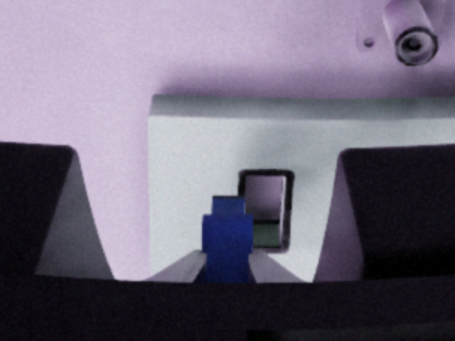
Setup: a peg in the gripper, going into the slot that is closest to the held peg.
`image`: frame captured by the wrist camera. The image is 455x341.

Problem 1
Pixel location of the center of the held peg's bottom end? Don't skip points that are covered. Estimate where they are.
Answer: (229, 231)
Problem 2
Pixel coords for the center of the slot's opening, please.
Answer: (264, 213)
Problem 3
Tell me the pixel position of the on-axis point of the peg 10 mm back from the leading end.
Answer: (228, 261)
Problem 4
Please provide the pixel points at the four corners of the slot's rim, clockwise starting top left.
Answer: (245, 175), (287, 175), (281, 248), (242, 247)
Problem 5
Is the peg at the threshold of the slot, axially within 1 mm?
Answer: no
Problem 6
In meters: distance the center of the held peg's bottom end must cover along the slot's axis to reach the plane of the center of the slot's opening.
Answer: 0.0097 m
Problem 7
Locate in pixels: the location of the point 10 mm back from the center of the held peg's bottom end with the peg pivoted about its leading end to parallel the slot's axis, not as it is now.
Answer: (228, 263)
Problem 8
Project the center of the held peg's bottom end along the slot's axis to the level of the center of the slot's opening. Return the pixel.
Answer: (229, 203)
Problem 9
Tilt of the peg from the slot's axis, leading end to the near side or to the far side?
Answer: far side
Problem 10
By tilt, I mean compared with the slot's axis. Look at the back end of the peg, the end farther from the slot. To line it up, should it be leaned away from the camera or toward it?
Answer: Away
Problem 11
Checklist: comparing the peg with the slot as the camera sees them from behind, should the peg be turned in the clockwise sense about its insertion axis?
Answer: Yes
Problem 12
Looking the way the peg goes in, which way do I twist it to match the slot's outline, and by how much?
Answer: Clockwise, 2°
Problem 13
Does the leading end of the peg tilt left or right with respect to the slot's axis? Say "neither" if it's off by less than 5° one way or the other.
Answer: neither
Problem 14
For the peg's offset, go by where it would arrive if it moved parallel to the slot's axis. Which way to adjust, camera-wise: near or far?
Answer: Far.
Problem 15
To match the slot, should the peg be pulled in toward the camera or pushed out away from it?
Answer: Pushed out
